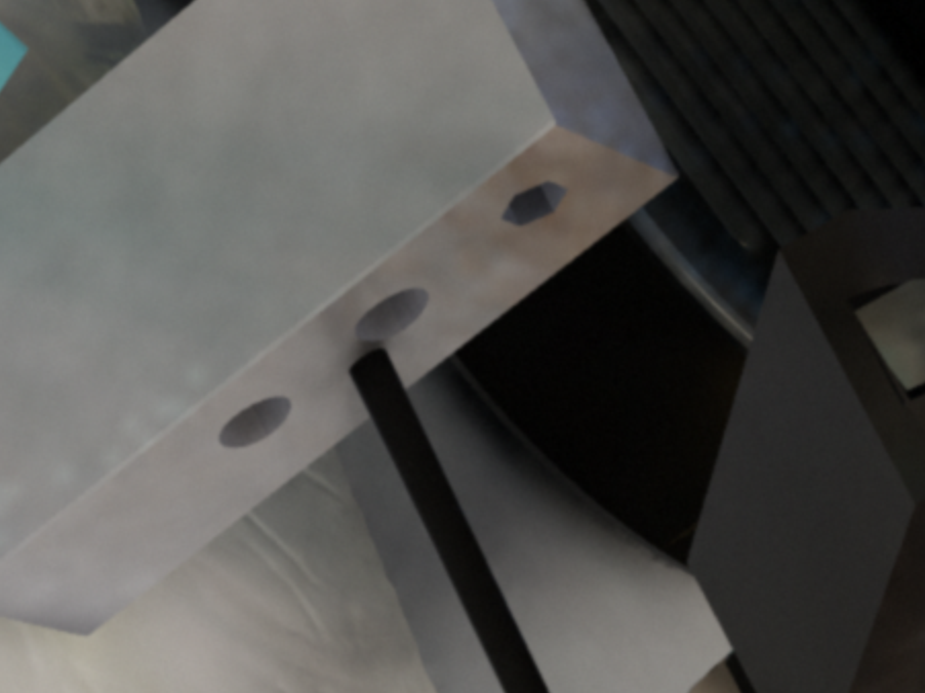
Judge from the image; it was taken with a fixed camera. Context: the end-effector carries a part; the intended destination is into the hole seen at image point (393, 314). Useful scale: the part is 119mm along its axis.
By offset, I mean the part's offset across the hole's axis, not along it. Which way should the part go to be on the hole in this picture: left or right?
right
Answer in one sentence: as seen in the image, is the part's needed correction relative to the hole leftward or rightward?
Its needed correction is rightward.
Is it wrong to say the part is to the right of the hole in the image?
Yes
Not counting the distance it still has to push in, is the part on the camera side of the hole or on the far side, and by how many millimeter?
On the far side, 7 mm.
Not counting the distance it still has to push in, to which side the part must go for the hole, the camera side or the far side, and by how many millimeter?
To the camera side, 7 mm.
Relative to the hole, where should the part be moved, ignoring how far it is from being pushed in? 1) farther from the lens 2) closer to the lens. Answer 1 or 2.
2
